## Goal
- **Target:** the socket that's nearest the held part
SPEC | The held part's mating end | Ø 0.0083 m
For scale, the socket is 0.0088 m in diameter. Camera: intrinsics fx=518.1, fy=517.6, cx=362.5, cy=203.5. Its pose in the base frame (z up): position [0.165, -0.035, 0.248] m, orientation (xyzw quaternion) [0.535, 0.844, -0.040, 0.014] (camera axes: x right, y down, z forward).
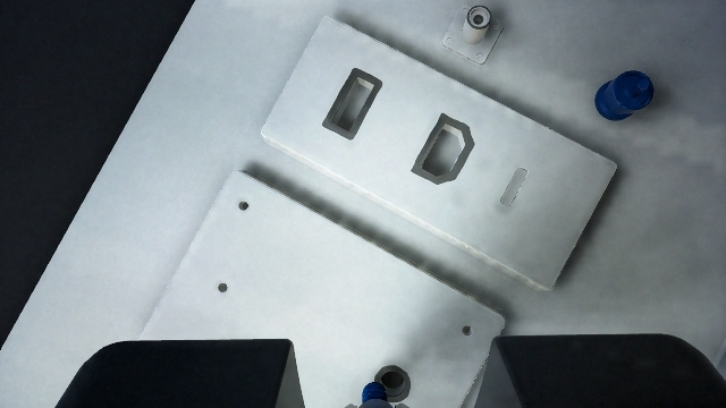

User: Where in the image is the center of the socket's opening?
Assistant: (392, 384)

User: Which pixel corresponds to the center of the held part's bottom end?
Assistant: (374, 393)

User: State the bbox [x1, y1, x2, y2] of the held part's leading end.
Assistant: [362, 381, 386, 405]

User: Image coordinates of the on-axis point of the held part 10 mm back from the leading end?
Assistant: (375, 405)

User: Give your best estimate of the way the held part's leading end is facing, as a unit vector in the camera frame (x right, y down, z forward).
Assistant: [0.00, -0.03, 1.00]

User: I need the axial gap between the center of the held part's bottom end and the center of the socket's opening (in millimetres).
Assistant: 4

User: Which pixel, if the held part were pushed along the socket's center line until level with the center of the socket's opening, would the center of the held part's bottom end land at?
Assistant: (375, 389)

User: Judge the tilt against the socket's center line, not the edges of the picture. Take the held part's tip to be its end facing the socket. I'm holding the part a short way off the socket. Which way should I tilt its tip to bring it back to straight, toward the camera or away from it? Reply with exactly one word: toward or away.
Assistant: away

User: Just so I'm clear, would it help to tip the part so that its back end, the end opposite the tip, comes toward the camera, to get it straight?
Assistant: Yes

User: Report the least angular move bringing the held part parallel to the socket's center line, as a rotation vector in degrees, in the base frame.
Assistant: [5, -3, 0]

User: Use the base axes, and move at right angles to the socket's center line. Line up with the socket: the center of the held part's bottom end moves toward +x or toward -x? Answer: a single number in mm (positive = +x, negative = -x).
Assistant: -4

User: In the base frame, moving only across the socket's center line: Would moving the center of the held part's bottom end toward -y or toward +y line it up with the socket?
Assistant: +y

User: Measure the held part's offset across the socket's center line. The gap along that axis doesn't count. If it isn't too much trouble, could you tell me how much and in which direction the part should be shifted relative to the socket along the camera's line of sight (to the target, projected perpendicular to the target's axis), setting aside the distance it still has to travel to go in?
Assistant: 2 mm toward the camera

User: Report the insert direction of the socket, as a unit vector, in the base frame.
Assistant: [0.00, 0.00, -1.00]

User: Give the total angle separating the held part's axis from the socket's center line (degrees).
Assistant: 6
